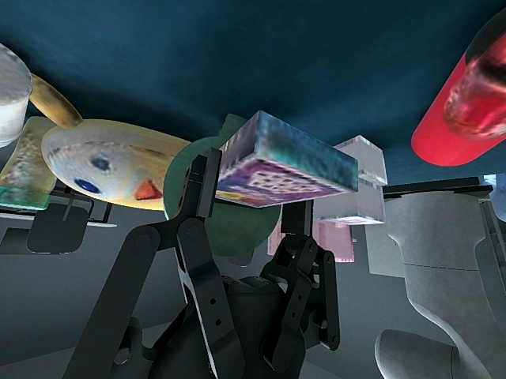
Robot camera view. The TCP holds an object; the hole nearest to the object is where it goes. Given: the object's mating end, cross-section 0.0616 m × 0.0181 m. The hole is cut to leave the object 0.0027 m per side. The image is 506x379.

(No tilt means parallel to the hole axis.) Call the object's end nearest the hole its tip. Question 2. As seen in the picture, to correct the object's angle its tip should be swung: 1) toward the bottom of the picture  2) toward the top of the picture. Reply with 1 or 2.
1
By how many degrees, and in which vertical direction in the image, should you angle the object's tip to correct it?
3° down
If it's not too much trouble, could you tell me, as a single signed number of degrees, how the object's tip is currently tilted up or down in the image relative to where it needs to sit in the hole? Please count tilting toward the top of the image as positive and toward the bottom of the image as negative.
+3°
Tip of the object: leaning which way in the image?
Left
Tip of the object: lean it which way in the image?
Right
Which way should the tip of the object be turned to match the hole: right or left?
Right
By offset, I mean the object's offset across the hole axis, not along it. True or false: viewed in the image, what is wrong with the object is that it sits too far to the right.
False
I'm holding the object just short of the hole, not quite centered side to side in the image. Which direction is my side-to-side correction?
Rightward.
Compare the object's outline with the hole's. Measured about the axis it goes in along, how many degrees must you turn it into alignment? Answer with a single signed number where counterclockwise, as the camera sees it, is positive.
+3 degrees
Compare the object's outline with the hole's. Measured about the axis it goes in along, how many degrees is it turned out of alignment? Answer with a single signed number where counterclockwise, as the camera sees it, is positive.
-3 degrees
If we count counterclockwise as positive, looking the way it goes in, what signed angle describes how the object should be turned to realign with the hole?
3°
